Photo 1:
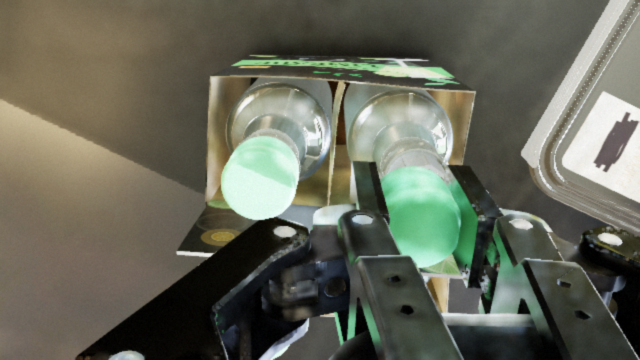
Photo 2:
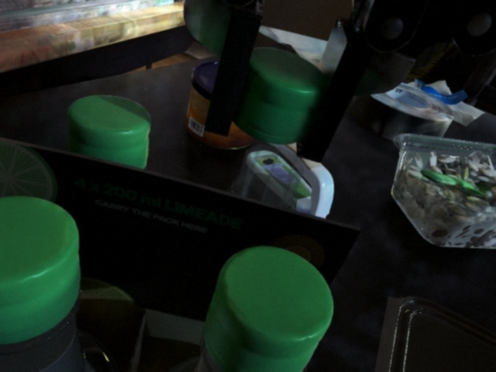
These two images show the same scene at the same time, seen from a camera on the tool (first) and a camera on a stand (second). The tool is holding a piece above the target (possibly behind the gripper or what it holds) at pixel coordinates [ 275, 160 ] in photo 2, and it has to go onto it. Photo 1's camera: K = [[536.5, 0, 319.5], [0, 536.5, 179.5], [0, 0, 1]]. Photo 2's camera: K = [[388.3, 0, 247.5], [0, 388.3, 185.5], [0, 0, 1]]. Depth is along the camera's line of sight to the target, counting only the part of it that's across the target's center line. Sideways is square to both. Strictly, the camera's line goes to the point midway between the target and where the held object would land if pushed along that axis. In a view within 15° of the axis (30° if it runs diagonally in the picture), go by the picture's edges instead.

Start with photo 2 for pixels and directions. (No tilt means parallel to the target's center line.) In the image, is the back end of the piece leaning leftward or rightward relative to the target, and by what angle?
Rightward, 4°

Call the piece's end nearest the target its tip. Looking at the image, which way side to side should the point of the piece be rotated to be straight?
Right

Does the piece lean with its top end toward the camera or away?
toward

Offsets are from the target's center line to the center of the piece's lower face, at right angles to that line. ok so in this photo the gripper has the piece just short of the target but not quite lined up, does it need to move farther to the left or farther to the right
farther to the right

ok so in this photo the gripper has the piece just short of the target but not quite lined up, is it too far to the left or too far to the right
too far to the left
